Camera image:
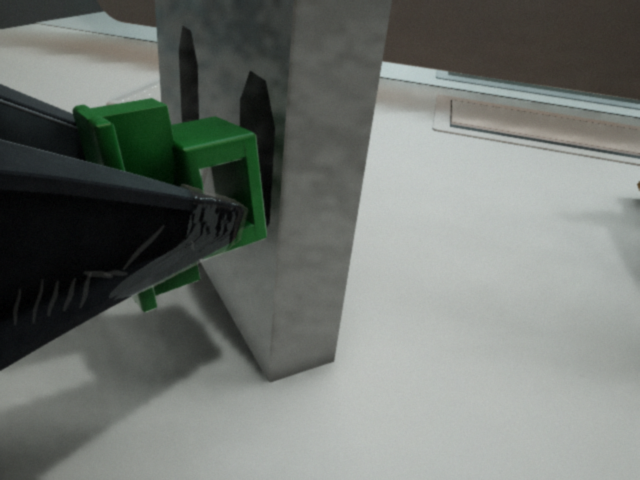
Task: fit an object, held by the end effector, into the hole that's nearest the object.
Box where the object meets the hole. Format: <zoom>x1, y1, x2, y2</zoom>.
<zoom>90, 0, 470, 380</zoom>
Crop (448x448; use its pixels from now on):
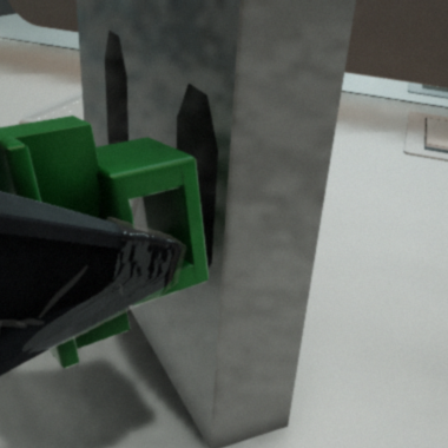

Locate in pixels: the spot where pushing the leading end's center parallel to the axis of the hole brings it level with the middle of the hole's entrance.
[207, 204]

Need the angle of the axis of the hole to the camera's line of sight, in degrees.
69

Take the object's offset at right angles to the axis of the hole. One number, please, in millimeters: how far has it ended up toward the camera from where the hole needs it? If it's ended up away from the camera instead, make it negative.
+7.1 mm

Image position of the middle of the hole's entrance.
[194, 189]

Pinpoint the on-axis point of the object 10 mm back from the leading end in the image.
[138, 219]

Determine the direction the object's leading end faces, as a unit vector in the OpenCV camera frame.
[0.82, -0.30, 0.49]

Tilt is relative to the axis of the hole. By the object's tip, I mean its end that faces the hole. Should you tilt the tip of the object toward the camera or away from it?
toward

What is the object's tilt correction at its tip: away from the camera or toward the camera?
The tip needs 4° toward the camera.

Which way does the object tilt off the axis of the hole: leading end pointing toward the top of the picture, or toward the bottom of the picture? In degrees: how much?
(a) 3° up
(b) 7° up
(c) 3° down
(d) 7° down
b

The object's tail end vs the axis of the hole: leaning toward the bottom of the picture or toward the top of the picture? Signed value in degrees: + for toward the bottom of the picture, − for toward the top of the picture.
7

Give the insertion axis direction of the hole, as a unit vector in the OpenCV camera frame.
[0.87, -0.17, 0.45]

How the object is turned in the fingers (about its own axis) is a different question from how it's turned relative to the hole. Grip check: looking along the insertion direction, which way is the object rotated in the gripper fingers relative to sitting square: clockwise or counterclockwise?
Counterclockwise

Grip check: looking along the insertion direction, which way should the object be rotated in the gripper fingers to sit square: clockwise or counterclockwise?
Clockwise

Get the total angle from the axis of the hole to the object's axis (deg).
8
